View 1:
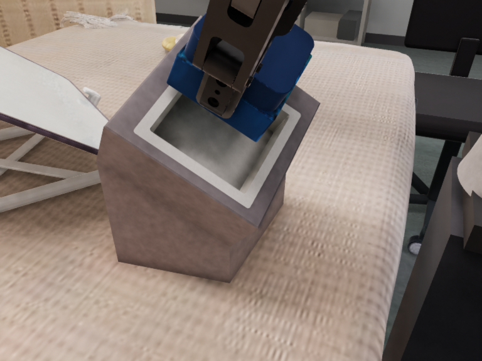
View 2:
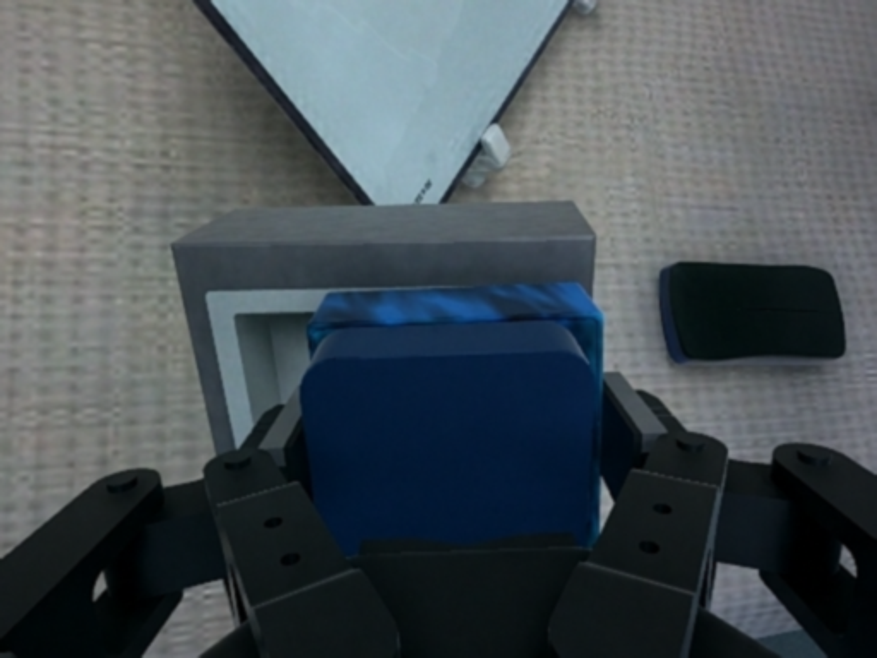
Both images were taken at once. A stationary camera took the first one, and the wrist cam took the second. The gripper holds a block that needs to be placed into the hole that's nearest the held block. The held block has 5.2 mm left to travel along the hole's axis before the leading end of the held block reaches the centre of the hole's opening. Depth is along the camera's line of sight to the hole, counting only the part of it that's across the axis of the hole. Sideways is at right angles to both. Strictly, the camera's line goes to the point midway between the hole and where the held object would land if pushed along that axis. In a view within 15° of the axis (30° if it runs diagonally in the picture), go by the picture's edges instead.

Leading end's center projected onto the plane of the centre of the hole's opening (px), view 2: (460, 391)
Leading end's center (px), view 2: (460, 400)
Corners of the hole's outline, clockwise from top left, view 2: (232, 311), (487, 309), (489, 513), (268, 509)
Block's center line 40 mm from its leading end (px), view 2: (466, 488)
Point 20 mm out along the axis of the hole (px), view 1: (238, 104)
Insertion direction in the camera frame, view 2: [0.07, -0.39, 0.92]
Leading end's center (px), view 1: (235, 80)
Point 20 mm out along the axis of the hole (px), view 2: (355, 459)
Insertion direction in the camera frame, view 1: [-0.39, 0.36, 0.85]
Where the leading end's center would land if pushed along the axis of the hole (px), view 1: (232, 85)
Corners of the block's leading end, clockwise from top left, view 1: (215, 24), (294, 79), (258, 144), (164, 82)

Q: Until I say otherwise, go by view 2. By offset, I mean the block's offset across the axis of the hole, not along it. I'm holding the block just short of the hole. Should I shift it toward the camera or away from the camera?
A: I should shift it away from the camera.
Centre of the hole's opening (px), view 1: (225, 121)

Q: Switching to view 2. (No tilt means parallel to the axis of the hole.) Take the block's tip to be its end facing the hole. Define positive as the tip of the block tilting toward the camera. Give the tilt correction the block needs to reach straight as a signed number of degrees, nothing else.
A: 3

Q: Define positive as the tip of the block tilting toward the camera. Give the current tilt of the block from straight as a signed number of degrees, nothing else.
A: -3

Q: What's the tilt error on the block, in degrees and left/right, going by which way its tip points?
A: 4° left

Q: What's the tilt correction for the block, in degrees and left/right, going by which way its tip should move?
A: 4° right
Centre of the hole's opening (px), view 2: (368, 418)
